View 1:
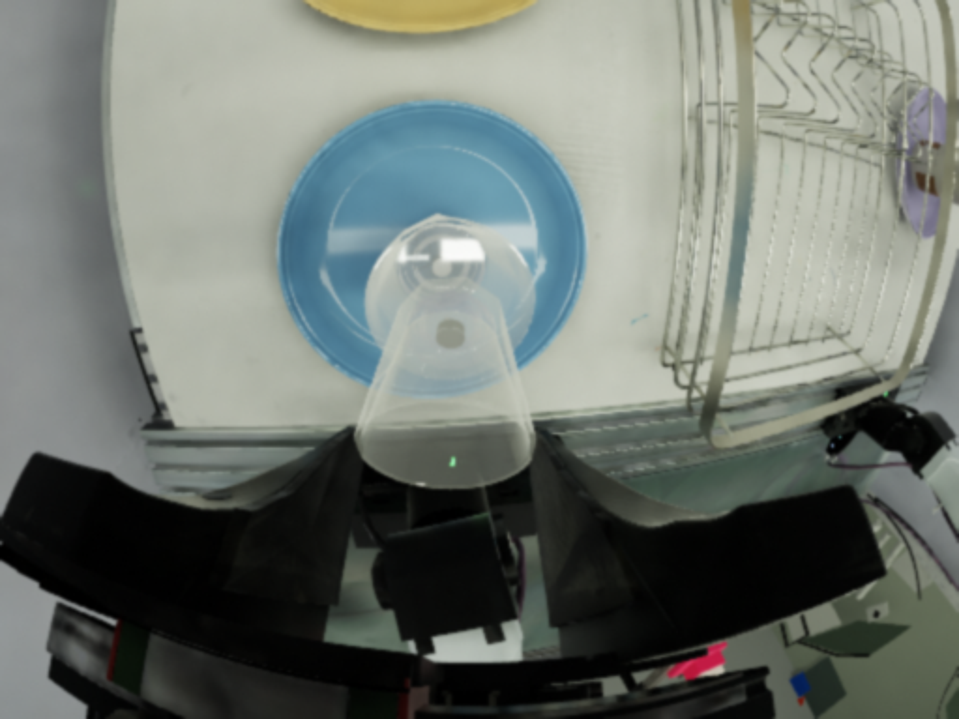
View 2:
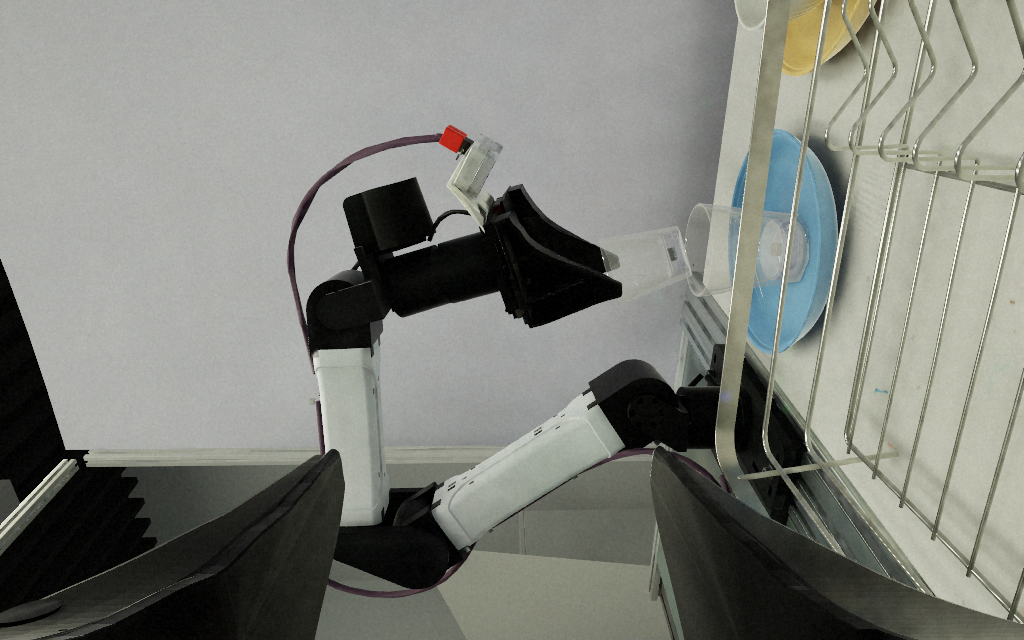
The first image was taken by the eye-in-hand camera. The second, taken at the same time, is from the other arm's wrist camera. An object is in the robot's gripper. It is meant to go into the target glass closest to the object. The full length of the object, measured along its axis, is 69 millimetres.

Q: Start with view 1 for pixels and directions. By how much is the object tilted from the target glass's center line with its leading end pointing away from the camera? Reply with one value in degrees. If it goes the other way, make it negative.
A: -18
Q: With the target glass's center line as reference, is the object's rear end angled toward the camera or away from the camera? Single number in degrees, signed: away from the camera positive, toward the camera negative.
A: +18
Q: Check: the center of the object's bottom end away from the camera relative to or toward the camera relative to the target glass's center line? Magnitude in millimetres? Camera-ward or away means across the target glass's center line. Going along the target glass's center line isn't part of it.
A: 0 mm
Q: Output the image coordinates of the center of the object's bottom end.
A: (451, 315)
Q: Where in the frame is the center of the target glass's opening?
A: (451, 305)
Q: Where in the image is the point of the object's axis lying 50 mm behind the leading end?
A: (446, 408)
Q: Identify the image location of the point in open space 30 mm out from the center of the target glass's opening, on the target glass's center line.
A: (457, 332)
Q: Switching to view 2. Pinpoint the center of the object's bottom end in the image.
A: (684, 250)
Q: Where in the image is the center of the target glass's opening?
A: (697, 250)
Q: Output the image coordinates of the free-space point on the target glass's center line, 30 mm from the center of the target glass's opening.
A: (663, 250)
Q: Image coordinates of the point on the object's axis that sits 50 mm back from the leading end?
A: (629, 266)
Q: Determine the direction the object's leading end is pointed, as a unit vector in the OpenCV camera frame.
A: [0.93, -0.27, -0.24]
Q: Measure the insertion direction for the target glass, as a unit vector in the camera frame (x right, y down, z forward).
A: [1.00, -0.01, 0.02]
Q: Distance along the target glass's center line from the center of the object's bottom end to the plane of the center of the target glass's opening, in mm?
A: 11 mm
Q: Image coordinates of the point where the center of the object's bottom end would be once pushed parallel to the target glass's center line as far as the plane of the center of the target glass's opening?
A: (697, 250)
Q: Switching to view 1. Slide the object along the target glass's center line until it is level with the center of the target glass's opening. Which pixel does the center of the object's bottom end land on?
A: (449, 306)
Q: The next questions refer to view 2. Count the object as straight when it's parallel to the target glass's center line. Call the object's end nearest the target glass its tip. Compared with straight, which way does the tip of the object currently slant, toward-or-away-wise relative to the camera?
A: Toward the camera
